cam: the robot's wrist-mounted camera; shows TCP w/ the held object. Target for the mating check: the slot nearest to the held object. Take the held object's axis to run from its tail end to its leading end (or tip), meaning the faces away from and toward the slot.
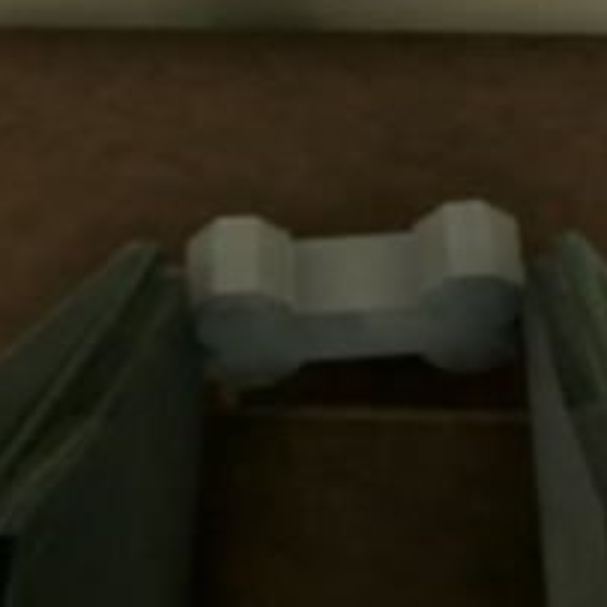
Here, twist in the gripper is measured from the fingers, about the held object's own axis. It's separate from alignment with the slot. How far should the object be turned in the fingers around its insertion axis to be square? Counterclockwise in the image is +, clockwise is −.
-2°
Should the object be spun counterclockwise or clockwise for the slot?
Clockwise
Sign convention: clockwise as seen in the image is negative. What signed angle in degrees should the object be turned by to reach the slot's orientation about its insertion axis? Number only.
-6
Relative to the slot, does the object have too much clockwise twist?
No.
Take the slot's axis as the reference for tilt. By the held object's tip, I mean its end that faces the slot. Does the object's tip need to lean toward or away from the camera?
It needs to lean toward the camera.
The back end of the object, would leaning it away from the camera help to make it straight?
Yes
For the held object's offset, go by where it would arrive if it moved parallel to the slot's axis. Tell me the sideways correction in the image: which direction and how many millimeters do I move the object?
Right, 2 mm
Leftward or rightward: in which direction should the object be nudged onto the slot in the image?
Rightward
